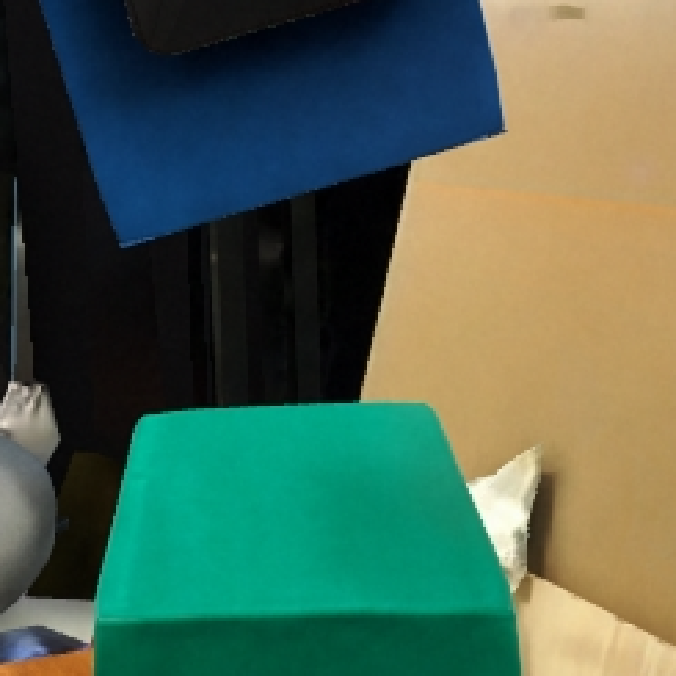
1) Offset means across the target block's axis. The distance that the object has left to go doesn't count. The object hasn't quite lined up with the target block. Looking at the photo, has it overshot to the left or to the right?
It has overshot to the right.

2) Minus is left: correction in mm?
-2 mm

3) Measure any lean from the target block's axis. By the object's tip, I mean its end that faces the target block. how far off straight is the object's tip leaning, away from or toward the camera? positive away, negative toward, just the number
+5°

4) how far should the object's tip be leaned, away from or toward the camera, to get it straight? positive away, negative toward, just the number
-5°

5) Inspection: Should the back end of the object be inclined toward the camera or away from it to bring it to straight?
The back end should be inclined 5° away from the camera.

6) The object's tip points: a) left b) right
b

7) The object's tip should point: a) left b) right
a

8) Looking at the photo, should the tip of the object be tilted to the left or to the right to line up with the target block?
To the left.

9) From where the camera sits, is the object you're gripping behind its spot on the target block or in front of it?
Behind

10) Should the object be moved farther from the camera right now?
No

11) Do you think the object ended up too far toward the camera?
No
